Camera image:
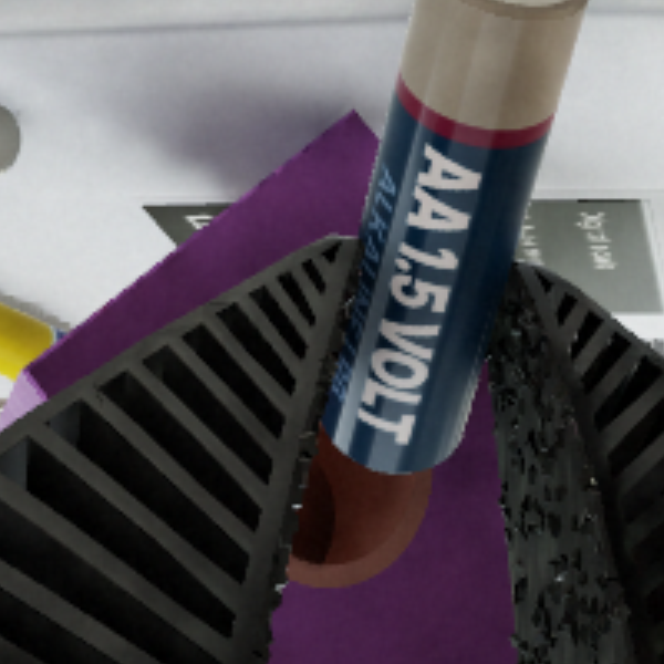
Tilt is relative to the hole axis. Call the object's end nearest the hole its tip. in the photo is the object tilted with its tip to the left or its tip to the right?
right

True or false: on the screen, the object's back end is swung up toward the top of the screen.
True

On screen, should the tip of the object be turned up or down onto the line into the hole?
up

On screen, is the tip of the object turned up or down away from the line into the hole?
down
